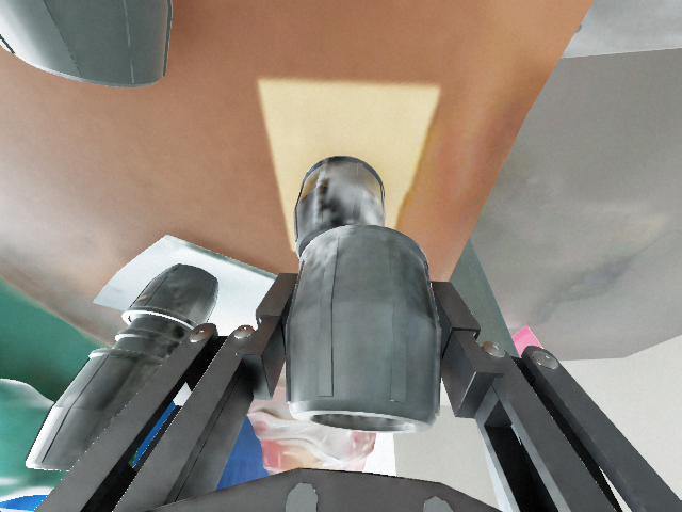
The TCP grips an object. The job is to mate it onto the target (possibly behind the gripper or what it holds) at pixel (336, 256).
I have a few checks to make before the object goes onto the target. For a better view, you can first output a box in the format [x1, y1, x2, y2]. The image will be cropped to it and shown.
[180, 150, 540, 510]
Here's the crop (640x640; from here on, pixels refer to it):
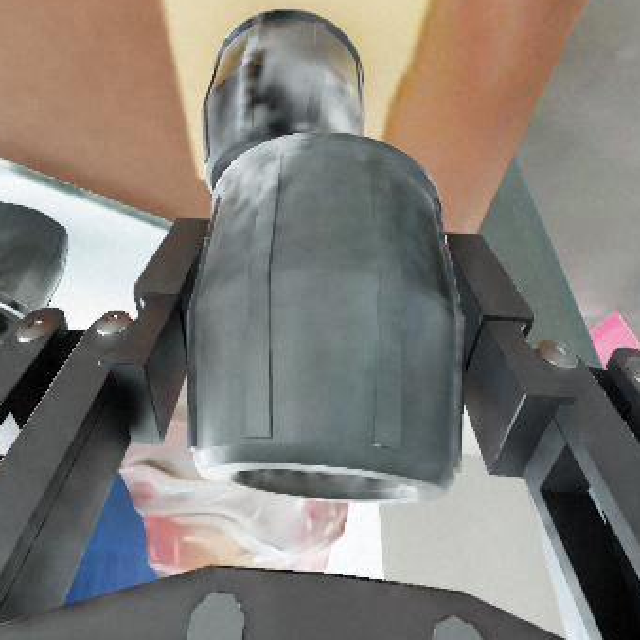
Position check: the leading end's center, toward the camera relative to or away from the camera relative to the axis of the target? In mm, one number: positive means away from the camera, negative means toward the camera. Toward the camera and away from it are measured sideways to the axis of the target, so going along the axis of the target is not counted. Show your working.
Leading end at (323, 217), target at (277, 189)
Gap along the axis ≈ 11.0 mm
Pushed straight on, it lands at (323, 179)
Its miss has a component of 12.3 px toward the camera
Scale that way ≈ 2.94 px/mm
Offset = 12.3 / 2.94 = 4.2 mm
Answer: -4.2
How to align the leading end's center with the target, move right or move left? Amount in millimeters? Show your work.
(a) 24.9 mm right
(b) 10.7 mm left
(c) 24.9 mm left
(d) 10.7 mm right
Leading end at (323, 217), target at (277, 189)
Gap along the axis ≈ 11.0 mm
Pushed straight on, it lands at (323, 179)
Its miss has a component of 45.8 px right
Scale that way ≈ 4.27 px/mm
Offset = 45.8 / 4.27 = 10.7 mm
Answer: b
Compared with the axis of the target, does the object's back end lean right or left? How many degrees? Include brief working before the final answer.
Leading end at (323, 217)
30 mm back along its center line: (321, 363)
If it were straight, that would be at (323, 363)
The difference has a component of 2.3 px left
At about 6.26 px/mm, that's 2.3 / 6.26 = 0.4 mm
Its back end leans asin(0.4 / 30) = 1° that way, so its leading end points right
Answer: left, 1°
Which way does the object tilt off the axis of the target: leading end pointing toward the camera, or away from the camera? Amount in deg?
0°
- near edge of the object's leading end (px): (334, 129)
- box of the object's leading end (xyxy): [213, 130, 440, 275]
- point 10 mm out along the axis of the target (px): (273, 222)
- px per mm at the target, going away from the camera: 2.8
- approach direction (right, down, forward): [0.06, -0.73, 0.68]
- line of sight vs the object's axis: 51°
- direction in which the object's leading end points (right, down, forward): [0.07, -0.73, 0.68]
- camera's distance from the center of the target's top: 9.5 cm
